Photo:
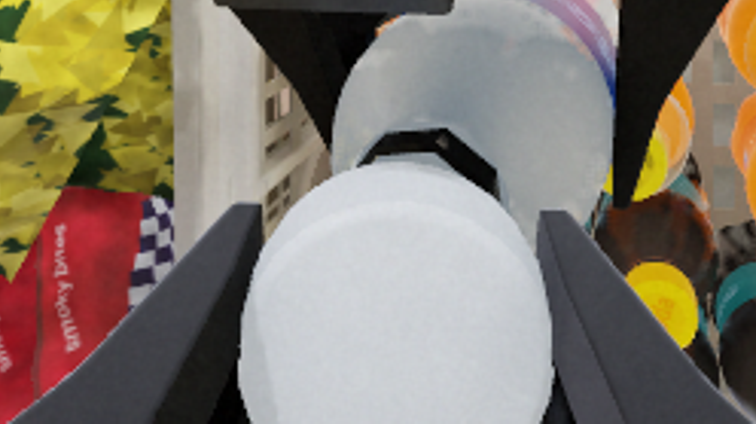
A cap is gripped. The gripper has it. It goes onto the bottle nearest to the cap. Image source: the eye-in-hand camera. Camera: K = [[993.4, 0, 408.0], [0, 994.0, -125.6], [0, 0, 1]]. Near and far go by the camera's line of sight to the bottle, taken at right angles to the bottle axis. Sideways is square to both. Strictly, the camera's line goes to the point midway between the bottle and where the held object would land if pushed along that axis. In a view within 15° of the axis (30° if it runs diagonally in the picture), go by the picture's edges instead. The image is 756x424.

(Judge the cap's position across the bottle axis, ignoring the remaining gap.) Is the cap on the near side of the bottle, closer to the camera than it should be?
Yes
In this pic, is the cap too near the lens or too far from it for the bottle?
Too near
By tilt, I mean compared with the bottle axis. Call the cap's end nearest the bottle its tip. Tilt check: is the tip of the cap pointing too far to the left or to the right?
left
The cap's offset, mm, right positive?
2.9 mm
